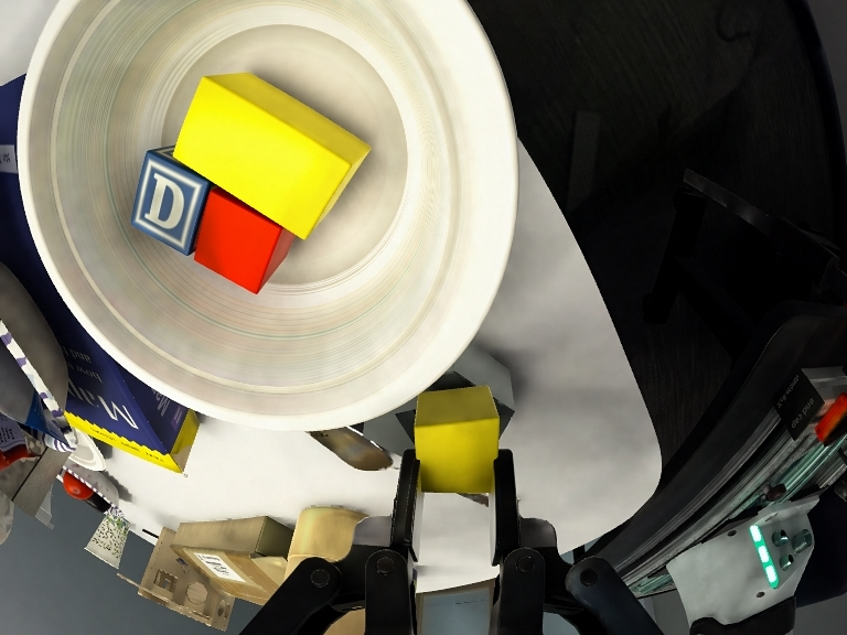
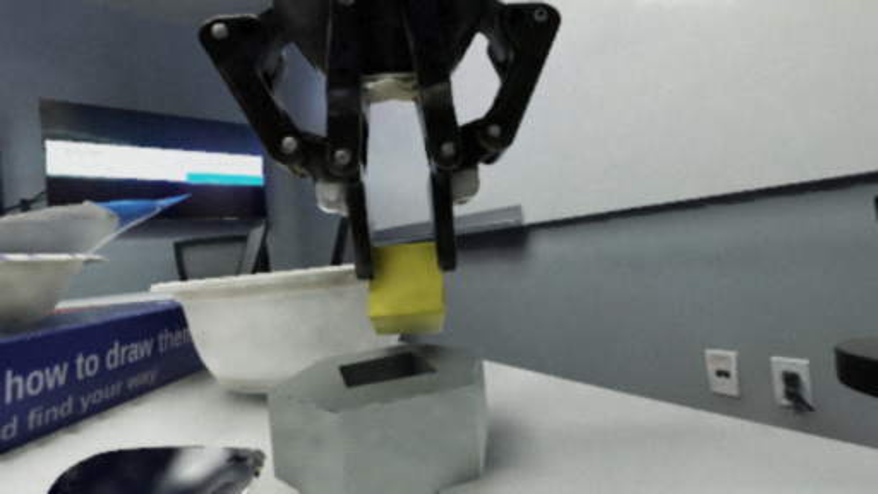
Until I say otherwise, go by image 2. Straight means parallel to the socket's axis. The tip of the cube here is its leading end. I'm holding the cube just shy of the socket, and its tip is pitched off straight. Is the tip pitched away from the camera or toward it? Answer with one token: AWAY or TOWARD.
TOWARD
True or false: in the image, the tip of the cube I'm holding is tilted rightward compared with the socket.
False
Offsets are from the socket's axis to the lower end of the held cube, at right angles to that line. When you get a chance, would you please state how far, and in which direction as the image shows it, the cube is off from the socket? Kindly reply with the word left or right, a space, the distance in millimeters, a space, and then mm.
right 10 mm
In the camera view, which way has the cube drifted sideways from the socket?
To the right
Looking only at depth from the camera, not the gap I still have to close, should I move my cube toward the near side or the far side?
Toward the near side.
